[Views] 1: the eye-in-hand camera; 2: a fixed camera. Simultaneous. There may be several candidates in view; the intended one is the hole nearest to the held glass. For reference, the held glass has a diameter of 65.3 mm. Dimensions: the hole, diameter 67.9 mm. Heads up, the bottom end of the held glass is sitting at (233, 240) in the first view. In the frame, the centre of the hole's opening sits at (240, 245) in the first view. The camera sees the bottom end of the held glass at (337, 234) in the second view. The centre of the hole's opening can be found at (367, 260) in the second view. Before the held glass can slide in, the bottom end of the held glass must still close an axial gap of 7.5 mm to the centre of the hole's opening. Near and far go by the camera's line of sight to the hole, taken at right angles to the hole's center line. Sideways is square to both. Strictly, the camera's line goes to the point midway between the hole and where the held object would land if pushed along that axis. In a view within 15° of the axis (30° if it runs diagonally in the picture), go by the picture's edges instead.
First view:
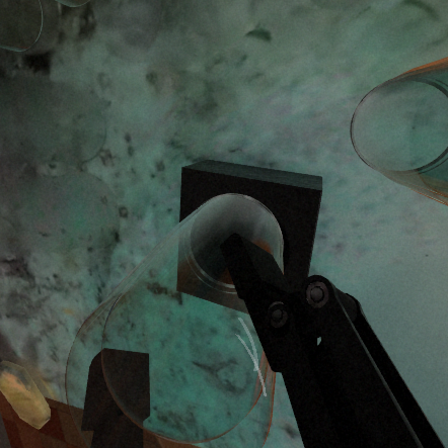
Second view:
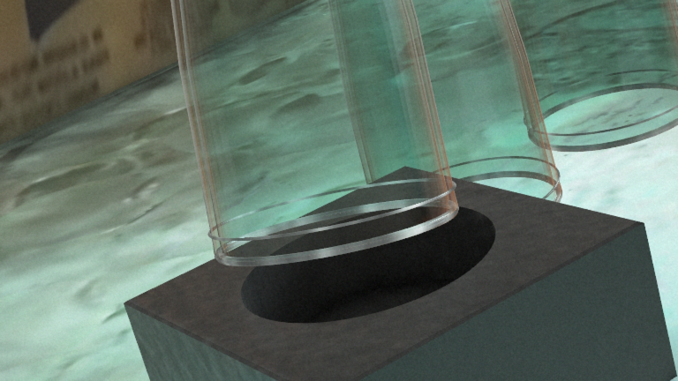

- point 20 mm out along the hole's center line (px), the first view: (230, 259)
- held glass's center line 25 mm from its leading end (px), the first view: (226, 255)
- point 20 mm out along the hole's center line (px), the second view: (347, 189)
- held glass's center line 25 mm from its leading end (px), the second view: (318, 140)
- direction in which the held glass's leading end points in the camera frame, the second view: [0.20, 0.97, 0.13]
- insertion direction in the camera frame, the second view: [0.26, 0.91, 0.33]
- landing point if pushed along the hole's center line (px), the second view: (344, 260)
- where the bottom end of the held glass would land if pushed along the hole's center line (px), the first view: (237, 236)
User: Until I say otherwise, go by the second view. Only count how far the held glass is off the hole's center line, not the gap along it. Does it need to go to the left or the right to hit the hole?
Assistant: right
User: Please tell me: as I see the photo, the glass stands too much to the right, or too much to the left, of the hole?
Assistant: Too much to the left
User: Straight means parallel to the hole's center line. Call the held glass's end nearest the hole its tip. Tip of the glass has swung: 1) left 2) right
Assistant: 1
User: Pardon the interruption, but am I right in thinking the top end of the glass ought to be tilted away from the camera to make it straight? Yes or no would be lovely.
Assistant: No
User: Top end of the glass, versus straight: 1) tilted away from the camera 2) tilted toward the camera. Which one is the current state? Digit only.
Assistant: 1
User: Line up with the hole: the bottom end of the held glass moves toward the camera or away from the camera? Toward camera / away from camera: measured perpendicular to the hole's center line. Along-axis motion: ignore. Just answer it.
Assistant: toward
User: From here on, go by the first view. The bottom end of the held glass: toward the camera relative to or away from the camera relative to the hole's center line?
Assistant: toward
